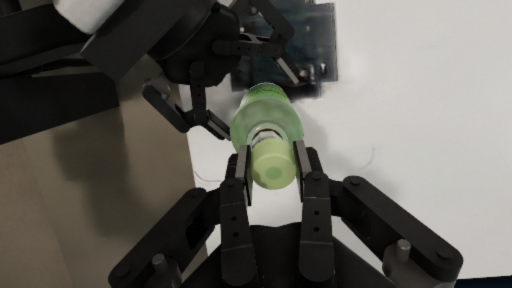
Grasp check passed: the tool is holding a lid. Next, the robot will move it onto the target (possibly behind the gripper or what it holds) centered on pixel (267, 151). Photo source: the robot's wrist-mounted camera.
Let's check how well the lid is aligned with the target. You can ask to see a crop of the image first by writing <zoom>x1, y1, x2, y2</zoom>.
<zoom>210, 100, 310, 200</zoom>
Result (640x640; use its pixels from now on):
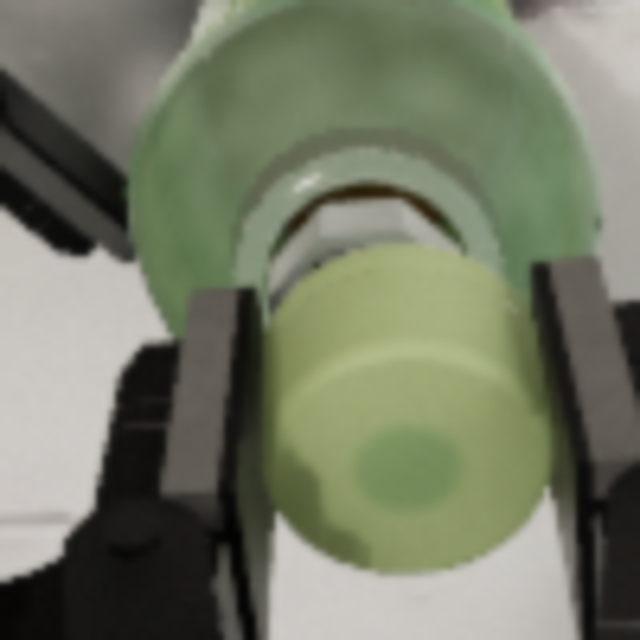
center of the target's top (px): (370, 329)
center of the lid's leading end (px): (400, 362)
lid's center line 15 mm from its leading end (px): (406, 450)
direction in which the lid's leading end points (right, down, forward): [0.01, -0.53, 0.85]
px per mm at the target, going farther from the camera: 8.5
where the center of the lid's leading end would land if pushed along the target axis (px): (396, 322)
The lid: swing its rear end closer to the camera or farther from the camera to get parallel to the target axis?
closer
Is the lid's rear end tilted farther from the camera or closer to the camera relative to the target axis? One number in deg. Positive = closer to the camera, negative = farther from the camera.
-16
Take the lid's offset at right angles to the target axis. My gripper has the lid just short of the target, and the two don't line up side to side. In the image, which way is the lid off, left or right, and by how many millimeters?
Right, 3.0 mm
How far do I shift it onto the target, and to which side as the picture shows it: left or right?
3.0 mm to the left
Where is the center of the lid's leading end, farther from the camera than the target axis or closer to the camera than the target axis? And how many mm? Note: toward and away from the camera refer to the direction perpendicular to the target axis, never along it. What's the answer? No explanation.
closer, 0.5 mm
